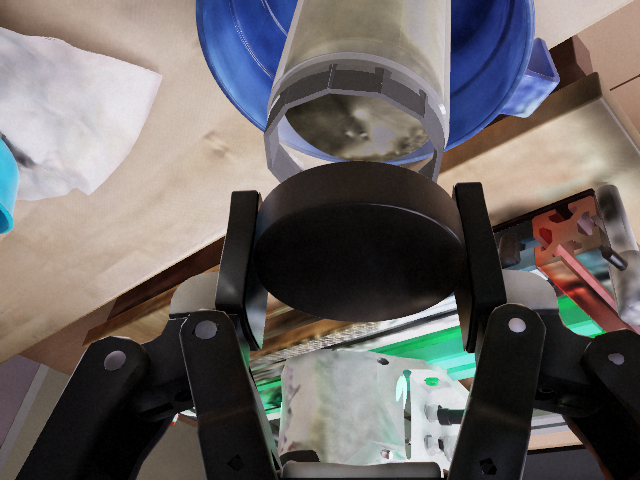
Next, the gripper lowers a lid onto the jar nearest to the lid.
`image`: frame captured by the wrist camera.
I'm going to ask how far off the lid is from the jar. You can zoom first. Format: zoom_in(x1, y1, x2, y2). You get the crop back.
zoom_in(180, 0, 540, 360)
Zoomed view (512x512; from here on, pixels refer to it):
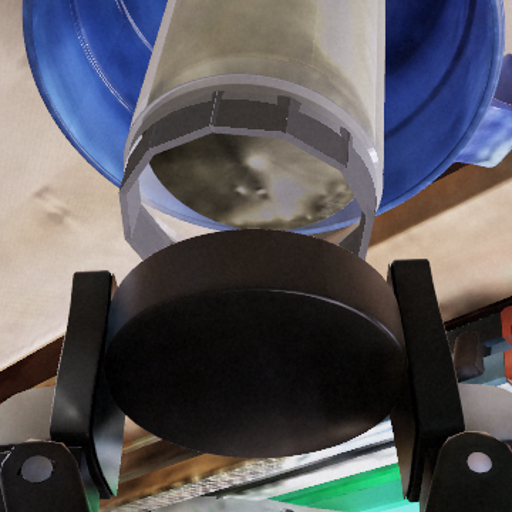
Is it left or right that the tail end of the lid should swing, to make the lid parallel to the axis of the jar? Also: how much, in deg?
Left, 7.1°
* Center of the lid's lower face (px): (253, 327)
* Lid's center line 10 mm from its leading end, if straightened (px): (246, 373)
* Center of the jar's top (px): (243, 228)
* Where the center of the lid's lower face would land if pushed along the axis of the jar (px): (260, 273)
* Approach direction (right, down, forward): [0.15, -0.80, 0.59]
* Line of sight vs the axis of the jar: 46.0°
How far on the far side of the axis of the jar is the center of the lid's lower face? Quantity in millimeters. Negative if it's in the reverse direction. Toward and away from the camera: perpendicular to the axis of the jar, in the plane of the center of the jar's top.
11.4
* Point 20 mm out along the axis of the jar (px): (229, 314)
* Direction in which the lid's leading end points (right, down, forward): [0.02, -0.78, 0.62]
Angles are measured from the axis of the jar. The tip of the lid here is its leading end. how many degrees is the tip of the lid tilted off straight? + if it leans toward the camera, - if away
-2.7°
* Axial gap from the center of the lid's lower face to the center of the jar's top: 13.3 mm
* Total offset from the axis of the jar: 12.3 mm
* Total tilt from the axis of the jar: 7.6°
